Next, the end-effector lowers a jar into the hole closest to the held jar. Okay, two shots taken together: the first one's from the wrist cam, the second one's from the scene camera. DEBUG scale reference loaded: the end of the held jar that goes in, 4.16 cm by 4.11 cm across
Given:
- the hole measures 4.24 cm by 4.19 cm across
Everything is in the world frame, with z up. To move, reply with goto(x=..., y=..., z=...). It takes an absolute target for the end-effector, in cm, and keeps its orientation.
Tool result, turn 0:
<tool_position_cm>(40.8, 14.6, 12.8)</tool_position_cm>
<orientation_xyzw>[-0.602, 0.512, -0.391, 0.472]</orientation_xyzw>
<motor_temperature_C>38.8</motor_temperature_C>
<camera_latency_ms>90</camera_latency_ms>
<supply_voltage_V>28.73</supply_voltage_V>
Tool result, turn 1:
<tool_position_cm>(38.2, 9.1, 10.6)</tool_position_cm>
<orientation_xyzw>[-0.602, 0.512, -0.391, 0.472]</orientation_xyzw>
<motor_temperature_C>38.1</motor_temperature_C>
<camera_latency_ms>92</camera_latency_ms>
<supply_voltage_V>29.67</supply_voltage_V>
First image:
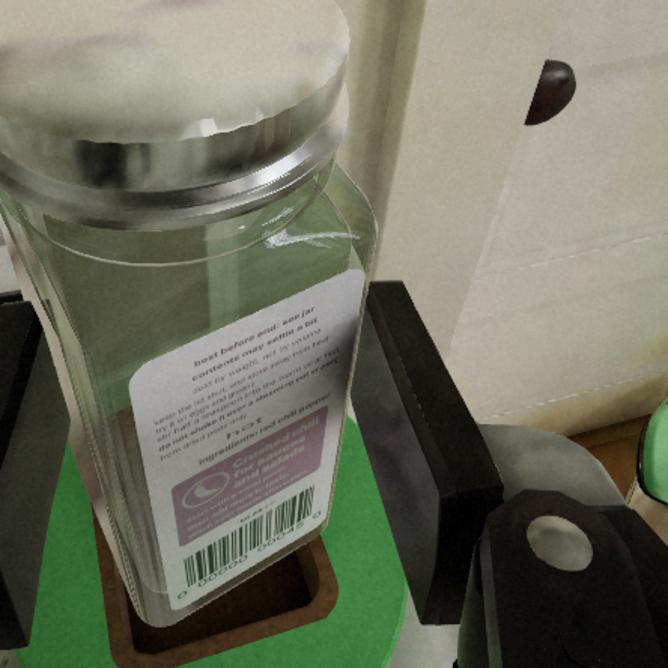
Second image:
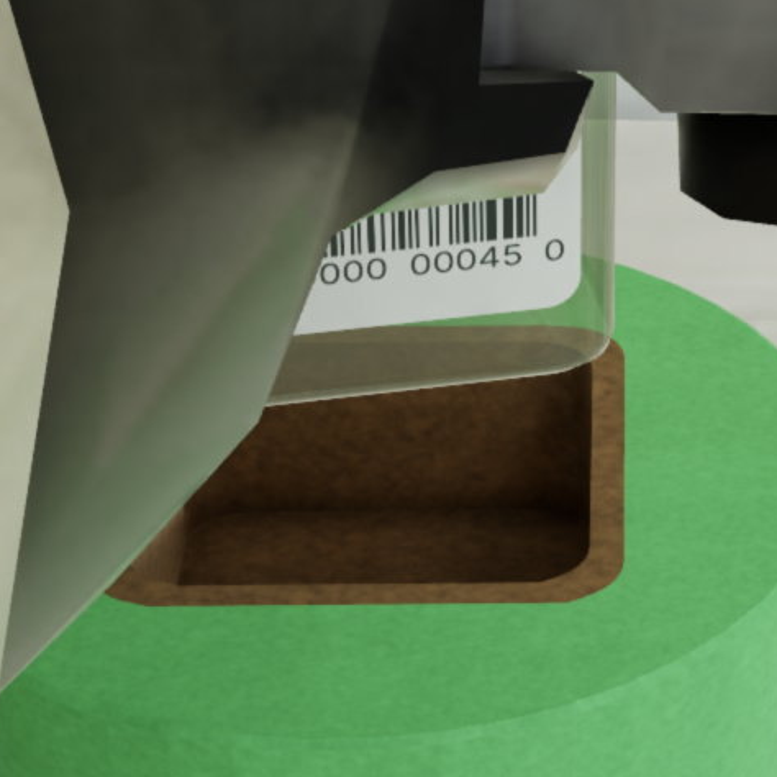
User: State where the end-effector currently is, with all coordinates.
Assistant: (38.2, 9.1, 10.6)
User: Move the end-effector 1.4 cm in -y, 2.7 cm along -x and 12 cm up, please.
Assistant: goto(x=35.5, y=7.7, z=22.6)
